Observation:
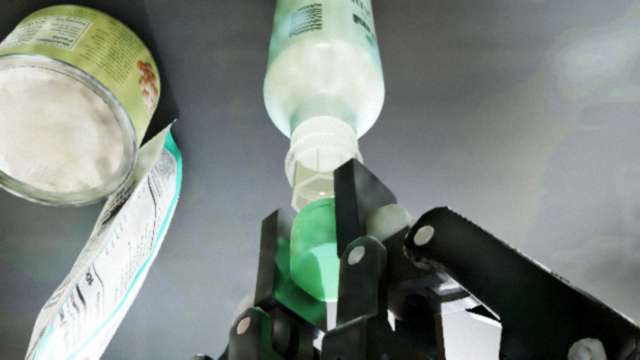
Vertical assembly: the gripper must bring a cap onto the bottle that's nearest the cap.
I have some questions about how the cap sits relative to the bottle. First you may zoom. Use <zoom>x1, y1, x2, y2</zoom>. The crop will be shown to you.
<zoom>270, 120, 420, 270</zoom>
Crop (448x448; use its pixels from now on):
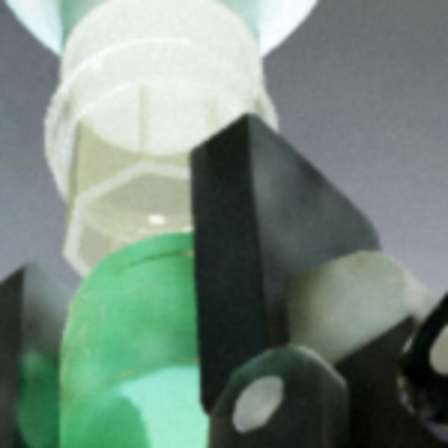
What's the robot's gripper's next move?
Move the cap 2.8 mm left and 4.3 mm towards the camera. Then guide it straight on.
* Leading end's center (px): [190, 327]
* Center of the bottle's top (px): [161, 240]
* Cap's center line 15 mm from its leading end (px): [193, 431]
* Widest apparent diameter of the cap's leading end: 247 px
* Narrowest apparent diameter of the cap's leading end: 186 px
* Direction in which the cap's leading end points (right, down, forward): [0.00, -0.60, 0.80]
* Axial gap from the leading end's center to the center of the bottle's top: 8.7 mm
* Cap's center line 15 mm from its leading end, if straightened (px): [192, 432]
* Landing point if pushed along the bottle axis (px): [189, 272]
